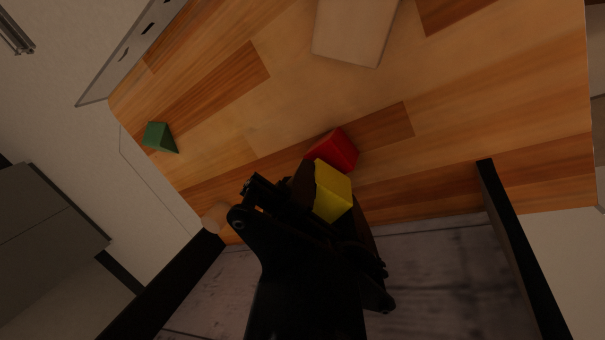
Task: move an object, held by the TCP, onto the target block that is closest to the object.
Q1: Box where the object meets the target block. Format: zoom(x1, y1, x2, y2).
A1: zoom(270, 110, 390, 230)
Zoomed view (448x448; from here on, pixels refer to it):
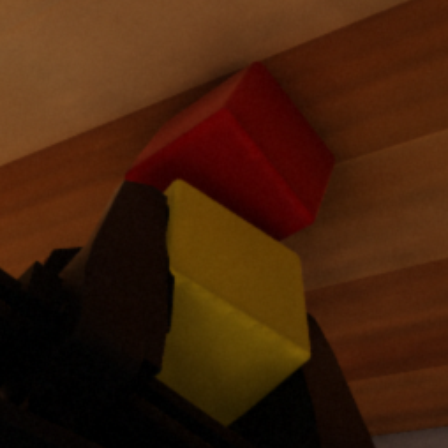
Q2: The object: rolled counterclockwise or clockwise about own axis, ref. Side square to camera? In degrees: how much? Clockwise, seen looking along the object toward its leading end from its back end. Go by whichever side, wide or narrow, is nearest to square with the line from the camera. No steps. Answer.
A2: clockwise, 34.6°
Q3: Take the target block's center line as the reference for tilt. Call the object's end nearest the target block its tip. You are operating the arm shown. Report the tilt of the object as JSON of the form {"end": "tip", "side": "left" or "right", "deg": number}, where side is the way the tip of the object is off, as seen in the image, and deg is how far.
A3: {"end": "tip", "side": "left", "deg": 14.4}
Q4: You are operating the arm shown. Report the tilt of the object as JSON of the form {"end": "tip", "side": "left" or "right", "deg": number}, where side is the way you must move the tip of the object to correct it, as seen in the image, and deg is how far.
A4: {"end": "tip", "side": "right", "deg": 14.4}
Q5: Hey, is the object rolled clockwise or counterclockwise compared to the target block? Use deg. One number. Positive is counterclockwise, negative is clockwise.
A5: 12.8
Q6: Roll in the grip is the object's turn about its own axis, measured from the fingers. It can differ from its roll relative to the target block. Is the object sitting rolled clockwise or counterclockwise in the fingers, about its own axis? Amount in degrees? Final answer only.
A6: counterclockwise, 6.2°
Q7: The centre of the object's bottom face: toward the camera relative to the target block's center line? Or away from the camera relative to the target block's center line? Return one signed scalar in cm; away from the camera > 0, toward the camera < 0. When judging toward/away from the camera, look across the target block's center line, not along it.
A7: 0.7
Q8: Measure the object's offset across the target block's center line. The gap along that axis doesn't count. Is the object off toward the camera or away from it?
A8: away
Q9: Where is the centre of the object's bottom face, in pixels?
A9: [194, 263]
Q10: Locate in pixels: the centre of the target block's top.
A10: [214, 201]
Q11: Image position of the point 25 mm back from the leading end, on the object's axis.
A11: [190, 350]
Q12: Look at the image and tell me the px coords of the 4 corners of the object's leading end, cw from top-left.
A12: [177, 173], [302, 254], [209, 342], [91, 272]
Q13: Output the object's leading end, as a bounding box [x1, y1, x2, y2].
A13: [91, 173, 302, 342]
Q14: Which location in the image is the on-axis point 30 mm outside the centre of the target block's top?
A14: [169, 285]
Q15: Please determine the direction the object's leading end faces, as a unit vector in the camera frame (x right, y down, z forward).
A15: [0.10, -0.57, 0.82]
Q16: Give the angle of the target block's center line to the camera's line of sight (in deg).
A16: 34.2°
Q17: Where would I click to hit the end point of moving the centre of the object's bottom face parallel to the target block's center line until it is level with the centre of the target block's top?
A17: [211, 230]
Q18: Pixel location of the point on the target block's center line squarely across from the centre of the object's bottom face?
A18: [197, 233]
